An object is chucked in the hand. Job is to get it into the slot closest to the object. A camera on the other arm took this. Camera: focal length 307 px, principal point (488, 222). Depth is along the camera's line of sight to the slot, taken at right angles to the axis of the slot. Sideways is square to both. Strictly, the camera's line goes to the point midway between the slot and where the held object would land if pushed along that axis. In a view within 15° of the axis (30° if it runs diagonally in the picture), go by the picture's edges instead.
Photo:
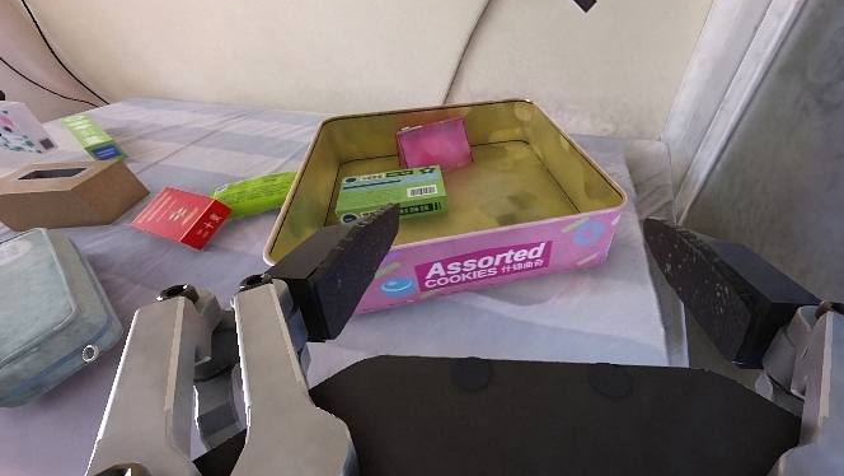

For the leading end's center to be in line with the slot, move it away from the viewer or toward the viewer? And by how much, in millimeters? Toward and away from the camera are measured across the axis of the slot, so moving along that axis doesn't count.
Hard to tell from this view: somewhere between 15 mm toward and 1 mm away. I'd look again from closer, or from another side.
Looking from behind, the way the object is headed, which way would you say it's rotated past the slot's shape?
Clockwise.
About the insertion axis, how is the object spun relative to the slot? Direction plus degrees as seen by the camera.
CW 5°
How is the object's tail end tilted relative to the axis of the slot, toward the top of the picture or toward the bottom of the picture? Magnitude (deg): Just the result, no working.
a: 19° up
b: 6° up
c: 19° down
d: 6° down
b
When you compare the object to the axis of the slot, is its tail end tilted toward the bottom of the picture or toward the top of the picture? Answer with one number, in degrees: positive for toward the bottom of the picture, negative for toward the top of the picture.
-6
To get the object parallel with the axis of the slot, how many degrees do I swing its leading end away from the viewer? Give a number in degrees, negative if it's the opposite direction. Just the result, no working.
-7
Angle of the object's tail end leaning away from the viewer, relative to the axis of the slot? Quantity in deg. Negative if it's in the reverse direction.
-7
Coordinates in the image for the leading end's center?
(23, 148)
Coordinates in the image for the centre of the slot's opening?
(53, 173)
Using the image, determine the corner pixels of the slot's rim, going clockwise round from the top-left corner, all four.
(15, 180), (34, 170), (88, 167), (72, 176)
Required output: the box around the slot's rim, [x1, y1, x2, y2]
[15, 167, 88, 180]
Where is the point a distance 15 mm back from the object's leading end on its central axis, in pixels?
(12, 135)
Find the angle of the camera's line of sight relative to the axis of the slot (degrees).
73°
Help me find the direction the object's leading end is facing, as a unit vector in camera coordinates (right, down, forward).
[-0.14, 0.76, 0.63]
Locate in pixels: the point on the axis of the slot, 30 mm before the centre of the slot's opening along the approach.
(27, 149)
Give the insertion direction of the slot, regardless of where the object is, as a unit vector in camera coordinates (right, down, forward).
[0.02, 0.76, 0.65]
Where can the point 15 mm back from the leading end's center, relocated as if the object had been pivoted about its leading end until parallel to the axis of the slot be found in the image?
(9, 135)
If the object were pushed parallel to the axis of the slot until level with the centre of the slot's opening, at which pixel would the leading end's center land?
(50, 173)
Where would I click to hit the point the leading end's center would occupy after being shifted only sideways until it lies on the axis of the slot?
(26, 148)
